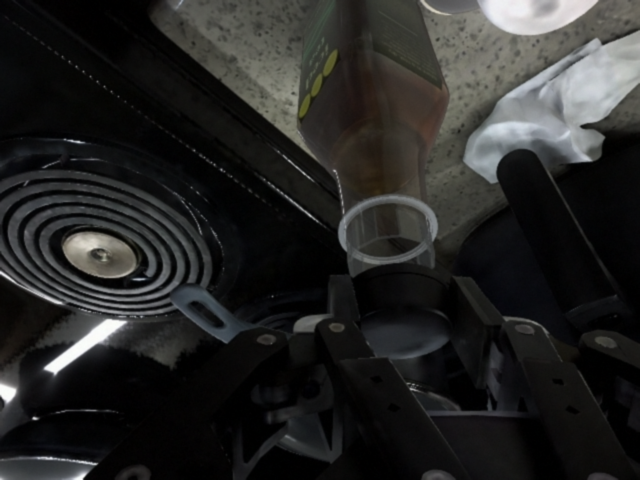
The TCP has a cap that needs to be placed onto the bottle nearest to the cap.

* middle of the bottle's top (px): (391, 264)
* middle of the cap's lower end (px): (394, 293)
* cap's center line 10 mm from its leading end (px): (397, 316)
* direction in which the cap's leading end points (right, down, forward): [-0.01, -0.75, 0.66]
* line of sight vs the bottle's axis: 51°
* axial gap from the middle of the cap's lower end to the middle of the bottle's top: 9 mm
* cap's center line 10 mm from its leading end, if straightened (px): (397, 315)
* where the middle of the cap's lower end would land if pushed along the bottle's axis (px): (392, 275)
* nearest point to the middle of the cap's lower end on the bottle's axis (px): (393, 282)

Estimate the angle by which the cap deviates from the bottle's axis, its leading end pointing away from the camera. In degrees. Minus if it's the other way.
-1

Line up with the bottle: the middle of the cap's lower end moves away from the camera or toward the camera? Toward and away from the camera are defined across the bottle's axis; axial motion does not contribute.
toward

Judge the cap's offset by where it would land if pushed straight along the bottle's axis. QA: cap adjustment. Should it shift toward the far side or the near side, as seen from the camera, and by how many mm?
Near side, 7 mm
